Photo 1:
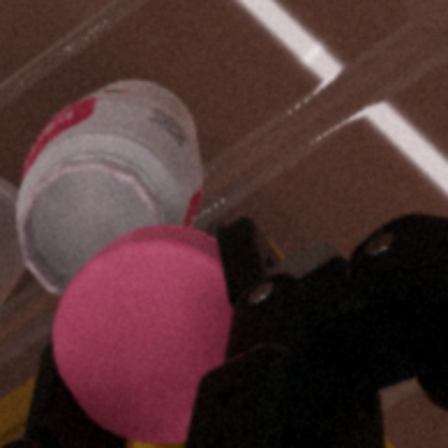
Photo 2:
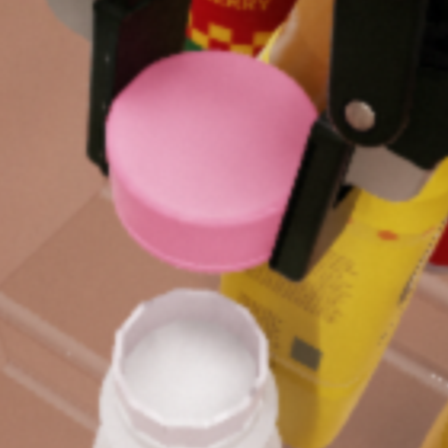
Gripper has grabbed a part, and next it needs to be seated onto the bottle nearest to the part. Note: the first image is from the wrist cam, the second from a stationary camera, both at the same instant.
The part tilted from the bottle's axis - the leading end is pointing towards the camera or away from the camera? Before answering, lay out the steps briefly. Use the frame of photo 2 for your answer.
Leading end at x=214, y=187
10 mm back along its center line: x=215, y=158
If it were straight, that would be at x=216, y=153
The difference has a component of 4.8 px towards the camera
At about 3.93 px/mm, that's 4.8 / 3.93 = 1.2 mm
Its back end leans asin(1.2 / 10) = 7° that way, so its leading end points away from the camera
Answer: Away
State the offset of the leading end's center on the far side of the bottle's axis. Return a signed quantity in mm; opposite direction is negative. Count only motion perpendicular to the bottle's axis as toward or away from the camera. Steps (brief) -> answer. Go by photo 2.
Photo 2: leading end at x=214, y=187, bottle at x=191, y=354
Photo 1: leading end at x=168, y=320, bottle at x=89, y=235
Let g be the gap along the axis, d the offset away from photo 2's camera, and s the offset to the right in photo 2
s ≈ 3.2 mm
In photo 2 it looks 33.2 mm out along the axis: 0.46 g + 0.89 d - 0.02 s = 33.2
In photo 1 it looks 21.8 mm across the axis (right is positive): 1.0 d + 0.08 s = 21.8
Solving: g = 30.6 mm, d = 21.5 mm
Answer: 21.5
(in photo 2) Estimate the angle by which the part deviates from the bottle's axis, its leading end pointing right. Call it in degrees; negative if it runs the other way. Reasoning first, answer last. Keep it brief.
Leading end at x=214, y=187
10 mm back along its center line: x=215, y=158
If it were straight, that would be at x=216, y=153
The difference has a component of 0.7 px left
At about 5.32 px/mm, that's 0.7 / 5.32 = 0.1 mm
Its back end leans asin(0.1 / 10) = 1° that way, so its leading end points right
Answer: 1
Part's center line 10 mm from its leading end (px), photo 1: x=161, y=332
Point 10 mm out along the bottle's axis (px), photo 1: x=85, y=244
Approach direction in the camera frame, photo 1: [-0.01, -0.23, 0.97]
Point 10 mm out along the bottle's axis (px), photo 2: x=192, y=331
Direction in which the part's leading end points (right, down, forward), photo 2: [-0.11, 0.47, 0.88]
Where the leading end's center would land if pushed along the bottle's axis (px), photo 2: x=209, y=271
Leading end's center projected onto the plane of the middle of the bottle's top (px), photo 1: x=170, y=280
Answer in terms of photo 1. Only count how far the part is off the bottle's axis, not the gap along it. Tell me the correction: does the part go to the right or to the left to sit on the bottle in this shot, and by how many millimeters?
To the left, 18.8 millimeters
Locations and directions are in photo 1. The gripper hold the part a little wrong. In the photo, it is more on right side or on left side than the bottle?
Right side
